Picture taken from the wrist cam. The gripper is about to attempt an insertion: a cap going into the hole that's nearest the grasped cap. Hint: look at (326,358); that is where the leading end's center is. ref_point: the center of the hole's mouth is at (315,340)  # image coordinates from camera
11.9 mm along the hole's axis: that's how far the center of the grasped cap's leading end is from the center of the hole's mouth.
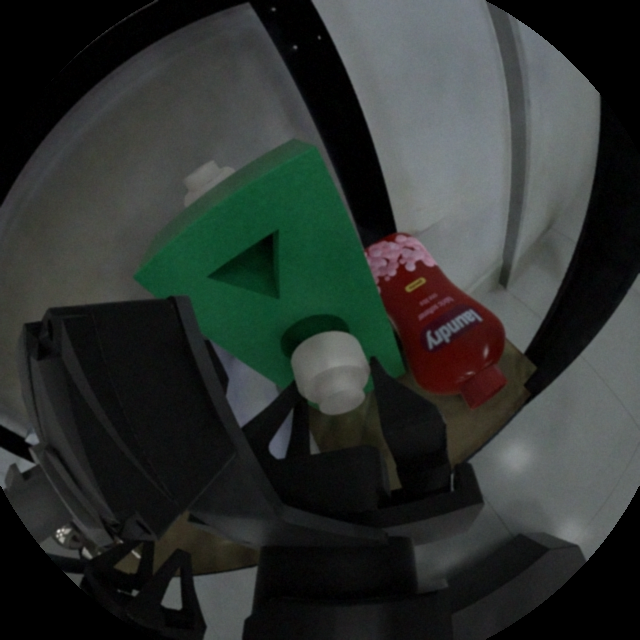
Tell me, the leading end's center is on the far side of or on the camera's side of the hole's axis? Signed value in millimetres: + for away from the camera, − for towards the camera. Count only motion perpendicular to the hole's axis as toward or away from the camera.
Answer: 5.0
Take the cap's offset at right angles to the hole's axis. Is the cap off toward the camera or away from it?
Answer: away
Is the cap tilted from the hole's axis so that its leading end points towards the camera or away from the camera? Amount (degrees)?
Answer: away, 5 deg
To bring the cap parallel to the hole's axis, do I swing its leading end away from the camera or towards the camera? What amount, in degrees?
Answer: towards, 5 deg
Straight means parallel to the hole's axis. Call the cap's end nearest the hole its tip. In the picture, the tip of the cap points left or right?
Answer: right
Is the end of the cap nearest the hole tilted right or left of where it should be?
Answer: right
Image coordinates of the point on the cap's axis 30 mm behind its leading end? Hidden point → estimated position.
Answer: (340,398)
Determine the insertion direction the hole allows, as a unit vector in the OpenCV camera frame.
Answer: [-0.28, -0.70, 0.66]
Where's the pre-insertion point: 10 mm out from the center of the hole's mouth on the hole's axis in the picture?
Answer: (320,353)
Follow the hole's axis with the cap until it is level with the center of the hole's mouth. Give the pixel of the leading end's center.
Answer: (321,343)
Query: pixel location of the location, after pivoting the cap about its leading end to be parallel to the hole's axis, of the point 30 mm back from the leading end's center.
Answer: (342,399)
